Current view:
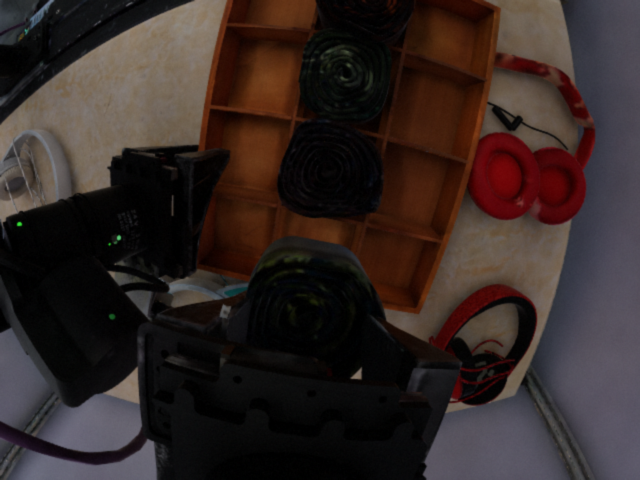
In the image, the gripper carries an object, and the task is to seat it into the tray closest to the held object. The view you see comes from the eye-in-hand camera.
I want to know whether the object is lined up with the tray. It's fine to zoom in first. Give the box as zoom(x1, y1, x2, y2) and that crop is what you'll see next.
zoom(140, 150, 410, 420)
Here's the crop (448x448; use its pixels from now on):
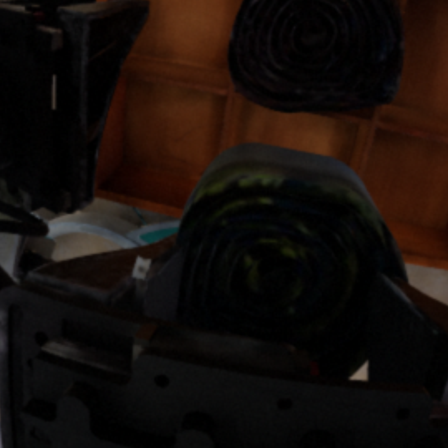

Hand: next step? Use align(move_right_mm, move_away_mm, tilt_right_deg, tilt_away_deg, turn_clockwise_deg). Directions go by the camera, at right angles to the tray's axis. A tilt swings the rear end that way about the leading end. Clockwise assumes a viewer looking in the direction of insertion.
align(-1.0, 5.1, -3, 11, 0)
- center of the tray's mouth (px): [289, 174]
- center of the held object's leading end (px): [280, 232]
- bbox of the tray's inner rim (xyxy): [215, 97, 370, 242]
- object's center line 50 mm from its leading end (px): [279, 283]
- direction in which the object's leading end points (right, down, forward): [-0.03, -0.20, 0.98]
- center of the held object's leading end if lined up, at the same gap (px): [276, 241]
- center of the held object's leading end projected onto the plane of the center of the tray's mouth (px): [292, 167]
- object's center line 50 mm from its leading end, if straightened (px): [268, 303]
